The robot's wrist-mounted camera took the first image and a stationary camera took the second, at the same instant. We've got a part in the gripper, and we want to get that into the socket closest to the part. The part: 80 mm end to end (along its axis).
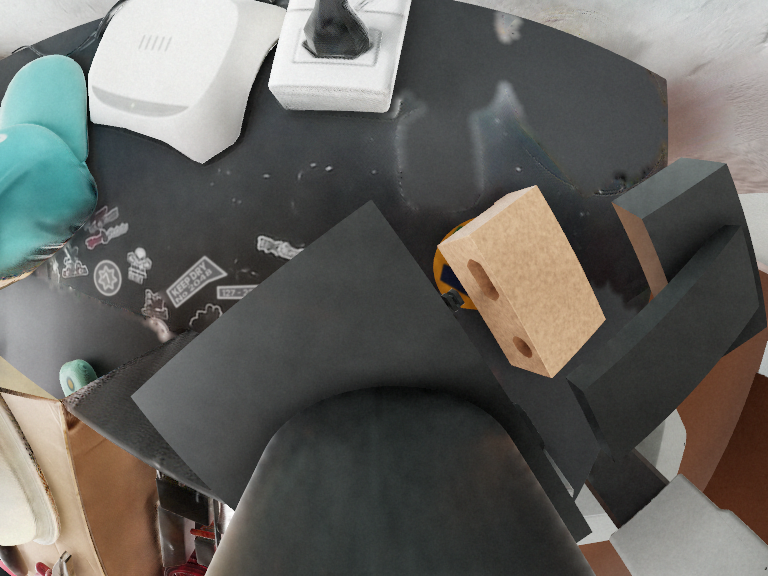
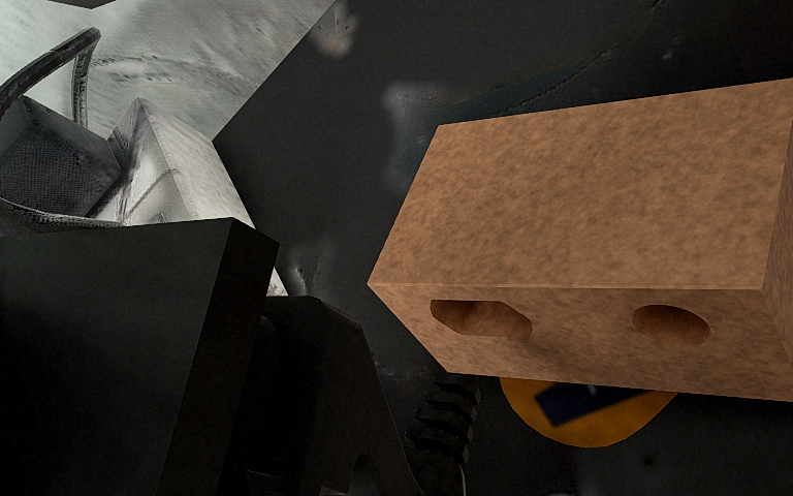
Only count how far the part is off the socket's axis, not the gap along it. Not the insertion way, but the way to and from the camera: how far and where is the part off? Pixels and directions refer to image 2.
3 mm too far from the camera
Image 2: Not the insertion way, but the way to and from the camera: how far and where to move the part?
3 mm closer to the camera
